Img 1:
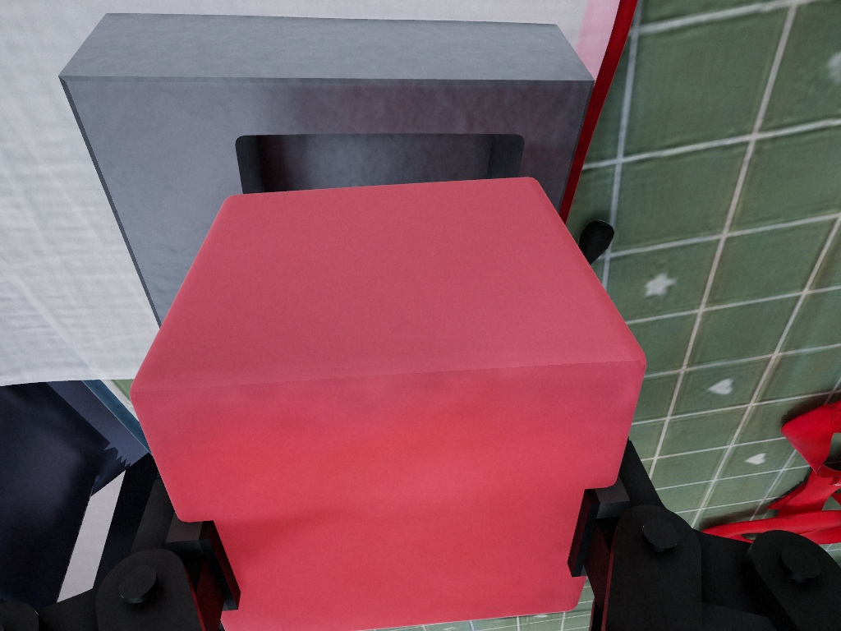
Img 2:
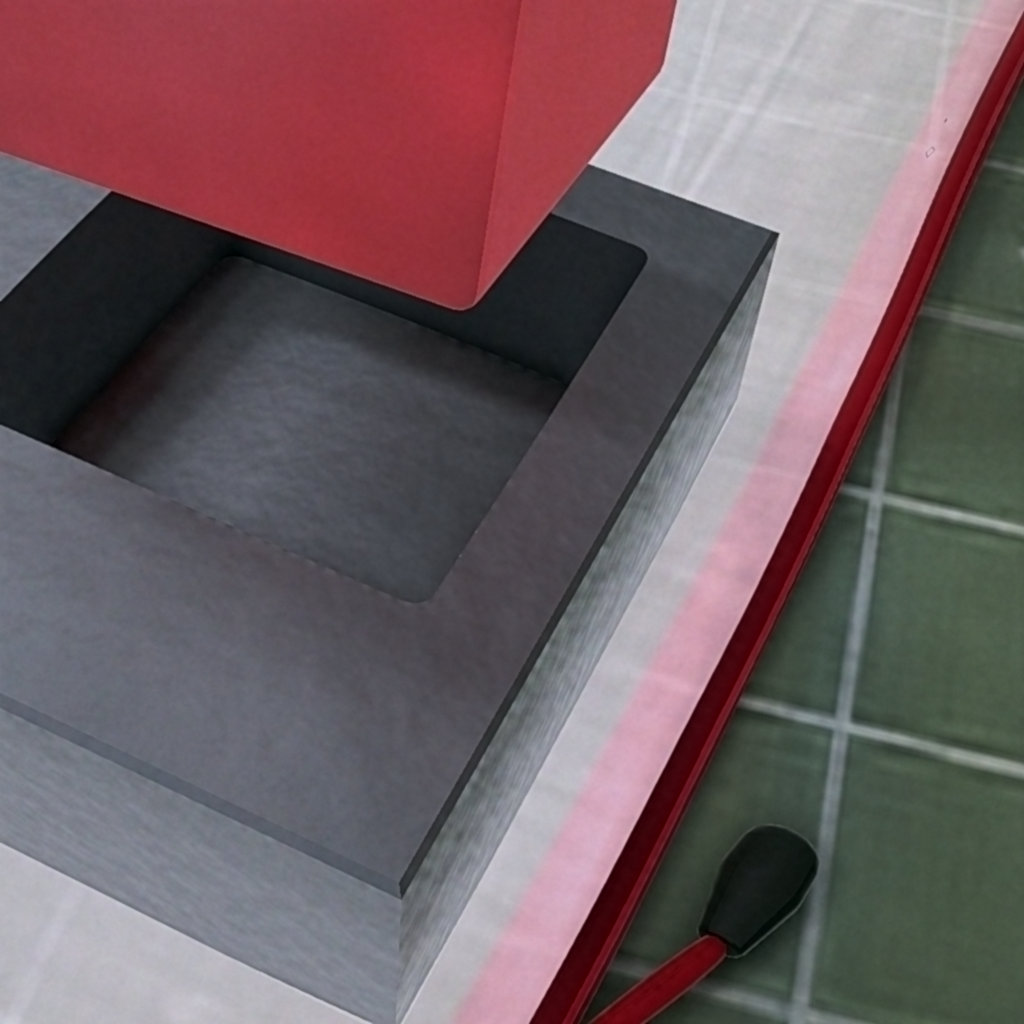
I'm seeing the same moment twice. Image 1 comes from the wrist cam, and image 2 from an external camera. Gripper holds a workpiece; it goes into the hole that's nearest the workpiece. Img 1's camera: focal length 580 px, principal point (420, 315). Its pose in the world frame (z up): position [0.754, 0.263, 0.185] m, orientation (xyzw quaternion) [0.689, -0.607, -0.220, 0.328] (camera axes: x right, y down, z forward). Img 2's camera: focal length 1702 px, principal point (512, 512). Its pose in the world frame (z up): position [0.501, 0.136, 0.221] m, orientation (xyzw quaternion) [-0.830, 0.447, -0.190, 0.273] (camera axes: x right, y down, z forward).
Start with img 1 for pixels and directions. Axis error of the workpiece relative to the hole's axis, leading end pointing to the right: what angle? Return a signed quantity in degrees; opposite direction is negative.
0
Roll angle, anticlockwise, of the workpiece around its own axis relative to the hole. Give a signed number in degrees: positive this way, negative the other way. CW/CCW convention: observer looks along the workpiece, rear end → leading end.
3
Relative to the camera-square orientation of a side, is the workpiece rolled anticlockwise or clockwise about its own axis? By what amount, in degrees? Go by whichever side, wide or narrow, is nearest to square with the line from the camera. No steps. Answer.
Clockwise, 1 deg
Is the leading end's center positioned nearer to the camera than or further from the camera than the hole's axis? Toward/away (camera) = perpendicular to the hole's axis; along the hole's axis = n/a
Nearer
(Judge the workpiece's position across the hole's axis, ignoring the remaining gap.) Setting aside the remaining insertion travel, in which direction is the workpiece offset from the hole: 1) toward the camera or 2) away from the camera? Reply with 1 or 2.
1
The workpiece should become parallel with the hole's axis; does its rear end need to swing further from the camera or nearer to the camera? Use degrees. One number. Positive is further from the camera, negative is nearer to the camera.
10
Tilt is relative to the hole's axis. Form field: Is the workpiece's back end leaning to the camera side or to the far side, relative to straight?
The back end leans 10° to the camera side.
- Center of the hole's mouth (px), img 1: (381, 246)
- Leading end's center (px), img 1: (386, 306)
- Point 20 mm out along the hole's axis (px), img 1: (384, 290)
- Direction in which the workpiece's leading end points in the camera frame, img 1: [-0.09, -0.59, 0.80]
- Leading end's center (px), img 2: (324, 103)
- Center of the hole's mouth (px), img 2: (305, 315)
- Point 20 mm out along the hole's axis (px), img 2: (302, 210)
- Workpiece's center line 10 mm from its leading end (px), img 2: (329, 33)
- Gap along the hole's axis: 33.1 mm
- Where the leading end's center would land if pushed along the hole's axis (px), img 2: (327, 286)
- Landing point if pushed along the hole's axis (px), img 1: (380, 228)
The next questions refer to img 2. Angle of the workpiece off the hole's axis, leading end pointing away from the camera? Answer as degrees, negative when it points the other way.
-9
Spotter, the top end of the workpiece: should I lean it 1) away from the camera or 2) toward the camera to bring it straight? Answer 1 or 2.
2
